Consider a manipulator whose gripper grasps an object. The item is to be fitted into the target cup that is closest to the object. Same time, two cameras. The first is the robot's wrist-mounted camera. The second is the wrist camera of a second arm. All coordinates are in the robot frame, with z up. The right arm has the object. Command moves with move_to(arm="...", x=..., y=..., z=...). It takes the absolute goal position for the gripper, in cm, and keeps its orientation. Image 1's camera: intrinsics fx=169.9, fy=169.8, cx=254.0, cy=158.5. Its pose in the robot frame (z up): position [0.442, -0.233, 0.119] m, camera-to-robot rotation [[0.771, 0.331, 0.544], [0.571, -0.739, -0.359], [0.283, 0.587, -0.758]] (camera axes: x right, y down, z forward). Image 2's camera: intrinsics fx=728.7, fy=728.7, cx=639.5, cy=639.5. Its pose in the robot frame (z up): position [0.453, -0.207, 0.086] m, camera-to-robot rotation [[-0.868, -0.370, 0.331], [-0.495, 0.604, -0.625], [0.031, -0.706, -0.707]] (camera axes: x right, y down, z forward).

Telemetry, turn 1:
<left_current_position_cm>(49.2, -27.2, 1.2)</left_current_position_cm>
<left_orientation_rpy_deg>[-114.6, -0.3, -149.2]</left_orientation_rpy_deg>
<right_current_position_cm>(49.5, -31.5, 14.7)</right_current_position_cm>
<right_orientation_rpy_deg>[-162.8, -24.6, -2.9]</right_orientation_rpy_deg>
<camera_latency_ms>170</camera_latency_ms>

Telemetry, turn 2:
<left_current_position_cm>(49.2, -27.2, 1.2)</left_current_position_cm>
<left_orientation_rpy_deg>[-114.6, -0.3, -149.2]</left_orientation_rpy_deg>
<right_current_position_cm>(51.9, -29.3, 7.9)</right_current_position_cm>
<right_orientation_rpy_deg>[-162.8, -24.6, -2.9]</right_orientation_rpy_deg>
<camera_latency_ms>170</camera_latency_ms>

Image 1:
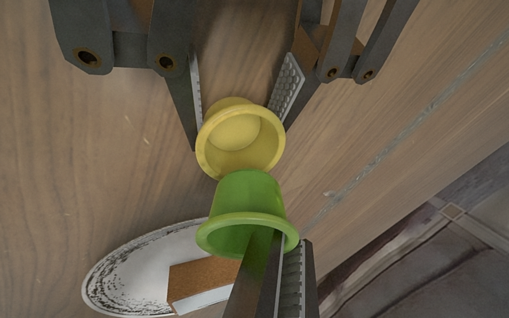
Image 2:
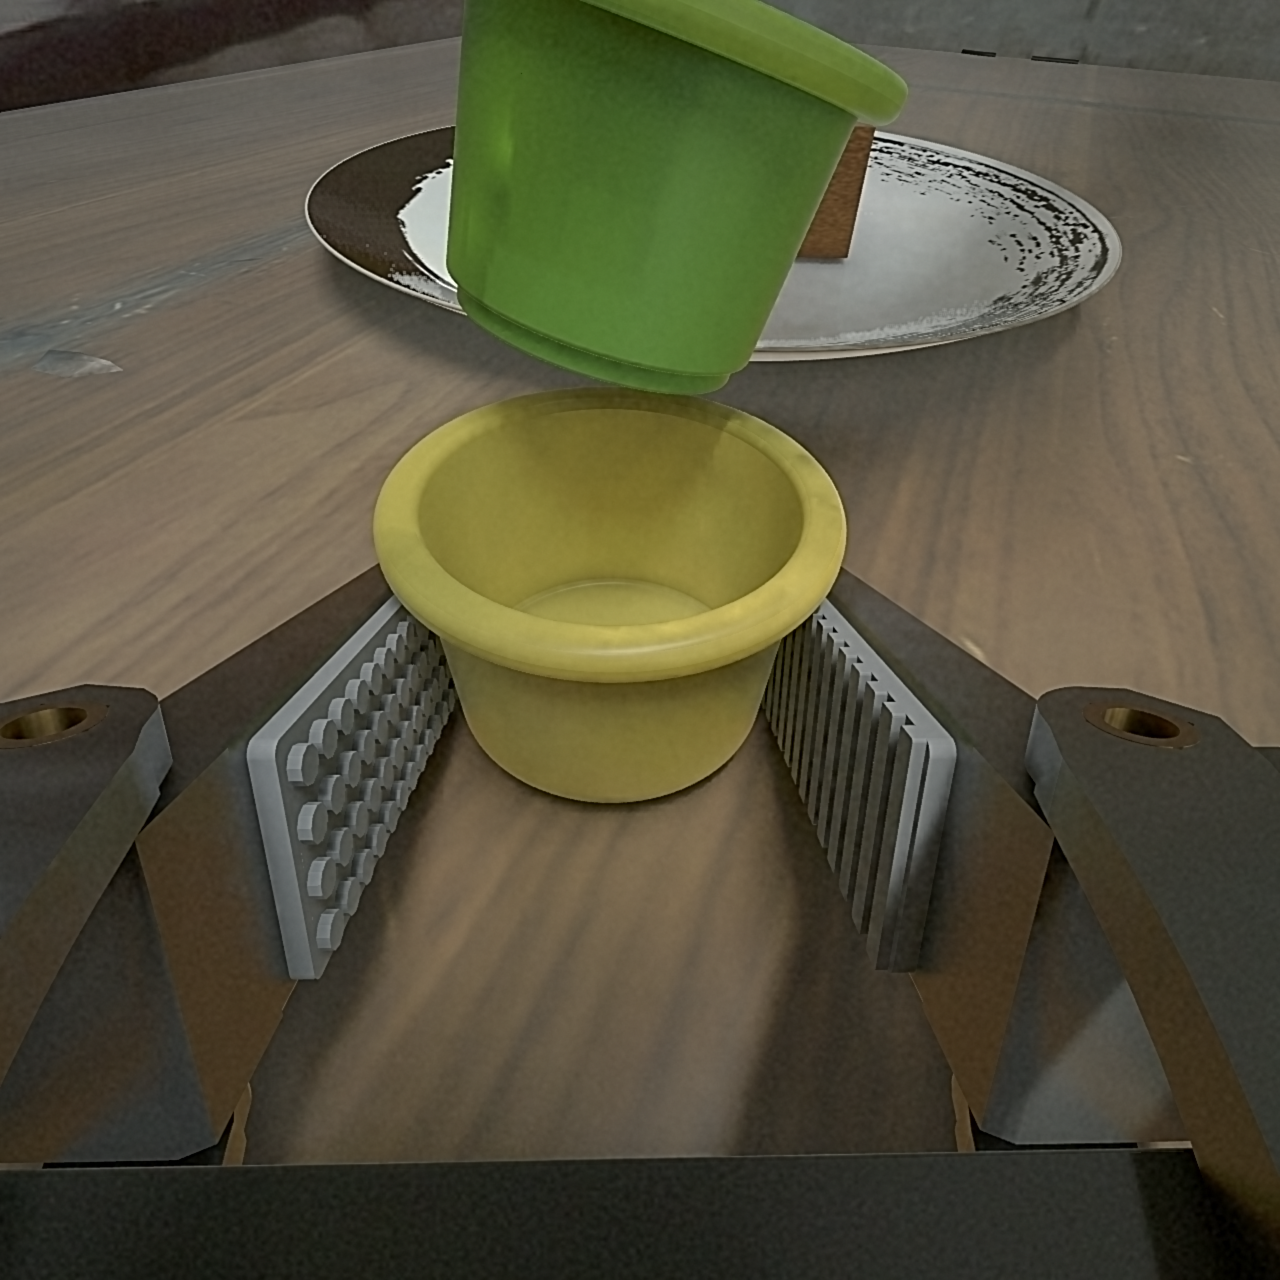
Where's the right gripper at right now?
(51.9, -29.3, 7.9)
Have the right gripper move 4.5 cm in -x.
move_to(arm="right", x=47.4, y=-29.3, z=7.9)
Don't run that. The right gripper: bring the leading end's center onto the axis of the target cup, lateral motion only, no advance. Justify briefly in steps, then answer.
Now at (51.9, -29.3, 7.9)
Move by (-1.4, 1.8, 0.0)
x: 51.9 - 1.4 = 50.5
y: -29.3 + 1.8 = -27.5
z: 7.9 + 0.0 = 7.9
Final answer: move_to(arm="right", x=50.5, y=-27.5, z=7.9)
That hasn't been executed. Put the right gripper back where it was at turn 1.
move_to(arm="right", x=49.5, y=-31.5, z=14.7)
